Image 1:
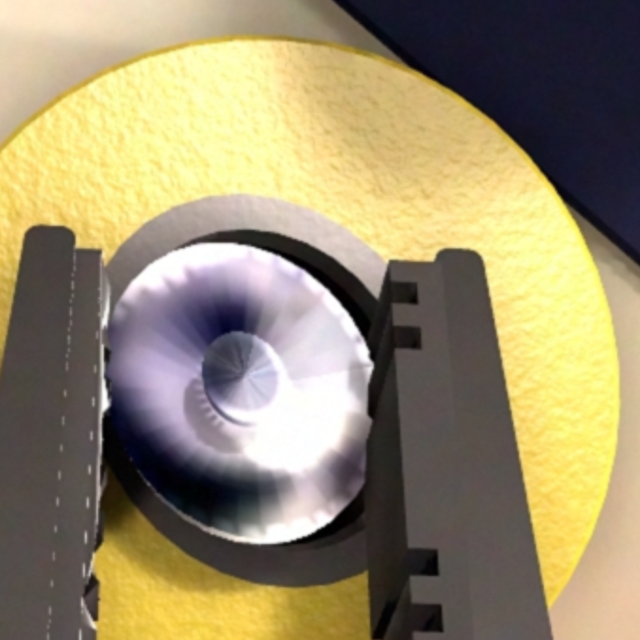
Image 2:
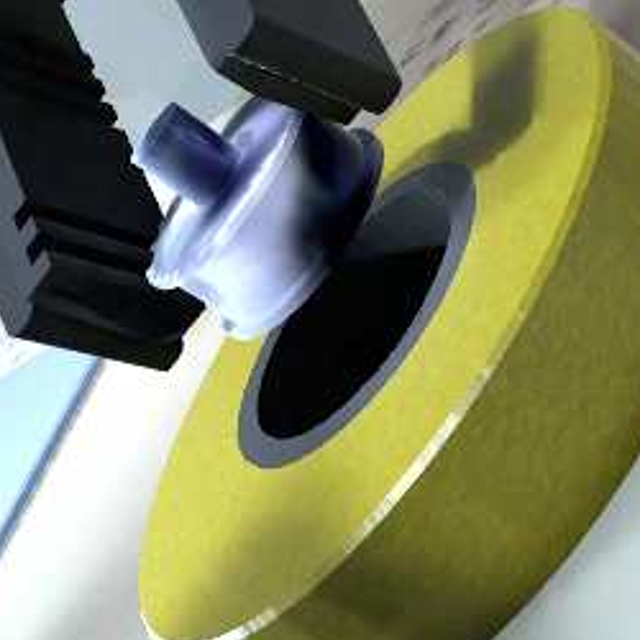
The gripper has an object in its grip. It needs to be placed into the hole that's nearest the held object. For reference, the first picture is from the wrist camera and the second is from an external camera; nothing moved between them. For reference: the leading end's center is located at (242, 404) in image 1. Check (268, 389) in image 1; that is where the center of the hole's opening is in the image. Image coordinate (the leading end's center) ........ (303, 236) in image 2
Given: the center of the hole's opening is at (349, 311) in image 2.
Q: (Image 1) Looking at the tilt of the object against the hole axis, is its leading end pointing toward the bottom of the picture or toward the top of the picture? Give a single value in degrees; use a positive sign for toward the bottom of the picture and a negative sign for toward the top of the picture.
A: 1
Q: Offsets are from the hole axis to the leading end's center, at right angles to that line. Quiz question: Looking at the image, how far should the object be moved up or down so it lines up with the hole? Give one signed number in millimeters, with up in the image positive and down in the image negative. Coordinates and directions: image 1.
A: +1.6 mm
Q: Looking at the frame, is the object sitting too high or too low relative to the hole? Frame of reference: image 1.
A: Too low
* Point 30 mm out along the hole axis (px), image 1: (300, 371)
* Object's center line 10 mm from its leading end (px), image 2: (207, 172)
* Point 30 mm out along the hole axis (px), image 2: (56, 114)
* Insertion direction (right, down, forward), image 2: [0.78, 0.53, 0.32]
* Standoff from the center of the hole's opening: 7.1 mm
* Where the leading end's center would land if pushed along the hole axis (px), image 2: (368, 280)
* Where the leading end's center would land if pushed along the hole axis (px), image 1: (237, 407)
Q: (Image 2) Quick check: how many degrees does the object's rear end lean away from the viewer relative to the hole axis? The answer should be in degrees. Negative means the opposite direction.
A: -1
